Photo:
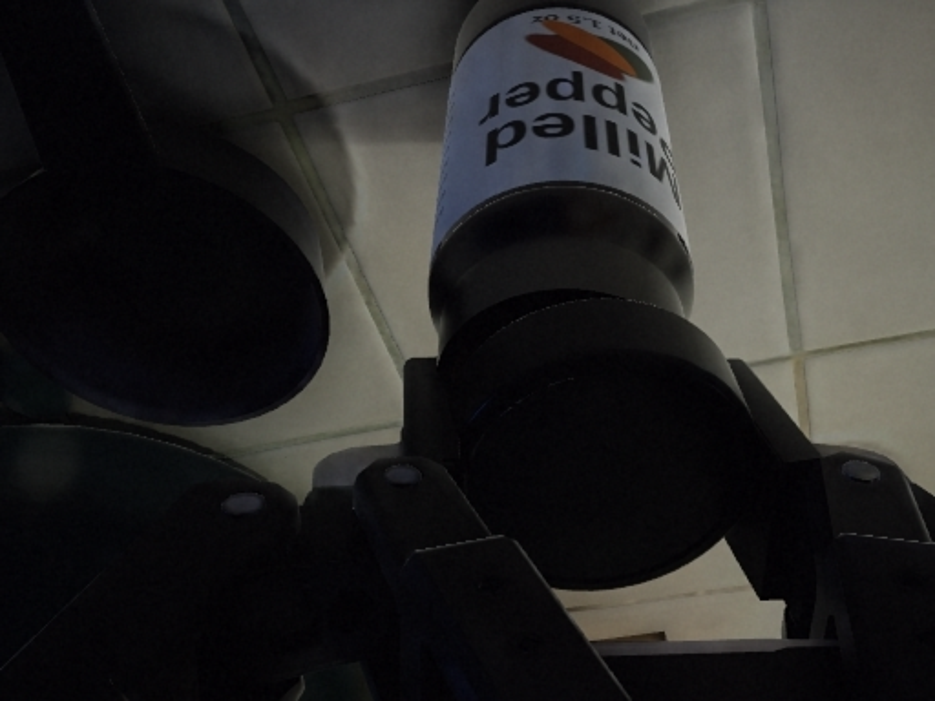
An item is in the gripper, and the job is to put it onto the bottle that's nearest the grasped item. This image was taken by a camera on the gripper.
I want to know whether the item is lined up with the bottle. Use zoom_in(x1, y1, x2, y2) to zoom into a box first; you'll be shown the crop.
zoom_in(370, 90, 900, 620)
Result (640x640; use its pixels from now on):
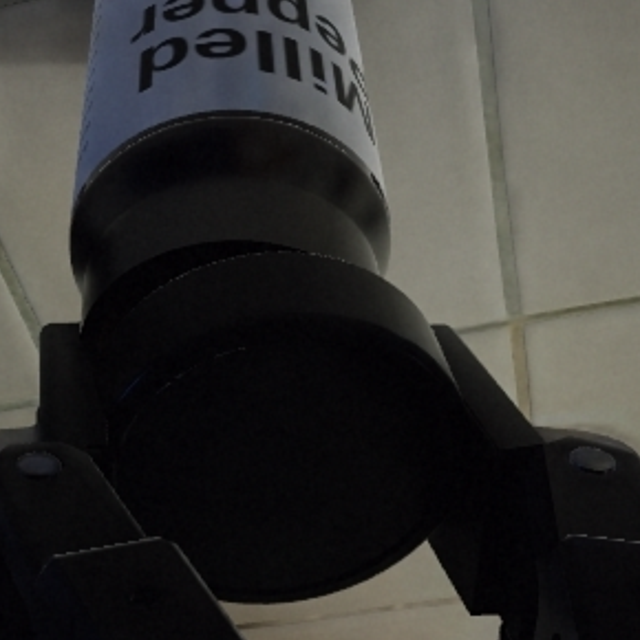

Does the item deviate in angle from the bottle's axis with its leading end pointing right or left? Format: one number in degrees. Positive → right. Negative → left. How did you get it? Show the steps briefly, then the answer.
Leading end at (264, 401)
10 mm back along its center line: (276, 454)
If it were straight, that would be at (267, 463)
The difference has a component of 9.0 px right
At about 8.53 px/mm, that's 9.0 / 8.53 = 1.1 mm
Its back end leans asin(1.1 / 10) = 6° that way, so its leading end points left
Answer: -6

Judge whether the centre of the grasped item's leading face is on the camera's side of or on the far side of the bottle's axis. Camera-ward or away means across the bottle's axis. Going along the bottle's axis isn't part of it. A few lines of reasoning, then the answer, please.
Leading end at (264, 401), bottle at (232, 358)
Gap along the axis ≈ 6.5 mm
Pushed straight on, it lands at (262, 364)
Its miss has a component of 6.8 px away from the camera
Scale that way ≈ 5.48 px/mm
Offset = 6.8 / 5.48 = 1.2 mm
Answer: Far side

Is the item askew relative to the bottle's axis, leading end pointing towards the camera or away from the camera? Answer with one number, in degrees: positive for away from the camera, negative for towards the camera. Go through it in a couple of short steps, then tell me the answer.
Leading end at (264, 401)
10 mm back along its center line: (276, 454)
If it were straight, that would be at (267, 463)
The difference has a component of 7.7 px towards the camera
At about 5.48 px/mm, that's 7.7 / 5.48 = 1.4 mm
Its back end leans asin(1.4 / 10) = 8° that way, so its leading end points away from the camera
Answer: 8

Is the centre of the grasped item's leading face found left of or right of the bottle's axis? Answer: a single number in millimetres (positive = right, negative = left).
3.8
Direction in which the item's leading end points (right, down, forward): [-0.05, -0.57, 0.82]
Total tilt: 10°
